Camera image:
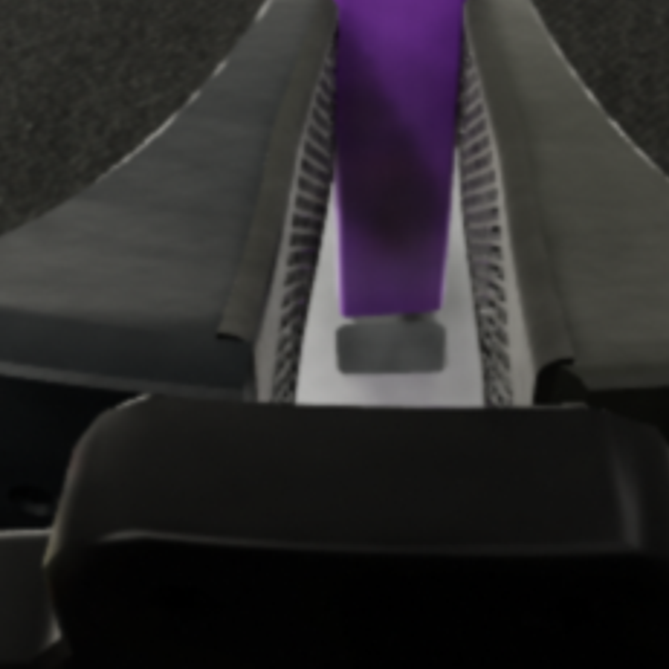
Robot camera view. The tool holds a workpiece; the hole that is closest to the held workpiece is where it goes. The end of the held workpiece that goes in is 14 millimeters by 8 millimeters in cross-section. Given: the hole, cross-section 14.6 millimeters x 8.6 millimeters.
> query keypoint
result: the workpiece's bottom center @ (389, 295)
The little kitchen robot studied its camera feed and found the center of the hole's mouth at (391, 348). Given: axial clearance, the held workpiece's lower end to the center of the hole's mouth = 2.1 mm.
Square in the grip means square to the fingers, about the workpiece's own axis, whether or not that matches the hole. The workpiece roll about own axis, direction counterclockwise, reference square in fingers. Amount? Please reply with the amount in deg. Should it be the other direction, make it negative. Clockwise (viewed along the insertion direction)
7.1
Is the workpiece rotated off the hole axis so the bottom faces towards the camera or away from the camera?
Away
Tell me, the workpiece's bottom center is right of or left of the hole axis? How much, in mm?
Left, 0.3 mm
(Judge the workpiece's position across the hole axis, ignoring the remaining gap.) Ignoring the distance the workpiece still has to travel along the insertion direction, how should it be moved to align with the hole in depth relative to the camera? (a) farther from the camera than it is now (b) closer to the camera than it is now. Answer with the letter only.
b
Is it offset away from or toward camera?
Away
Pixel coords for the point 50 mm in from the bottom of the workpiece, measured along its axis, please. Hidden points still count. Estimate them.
(396, 25)
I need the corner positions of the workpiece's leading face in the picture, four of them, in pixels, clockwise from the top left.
(335, 275), (436, 268), (444, 314), (339, 322)
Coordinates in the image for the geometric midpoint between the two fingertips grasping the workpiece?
(396, 29)
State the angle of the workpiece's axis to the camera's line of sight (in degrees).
35.5 deg
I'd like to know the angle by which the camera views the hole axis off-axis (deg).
36.9 deg
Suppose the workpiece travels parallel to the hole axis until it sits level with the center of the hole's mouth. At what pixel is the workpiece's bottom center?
(389, 304)
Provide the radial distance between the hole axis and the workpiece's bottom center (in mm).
7.7 mm
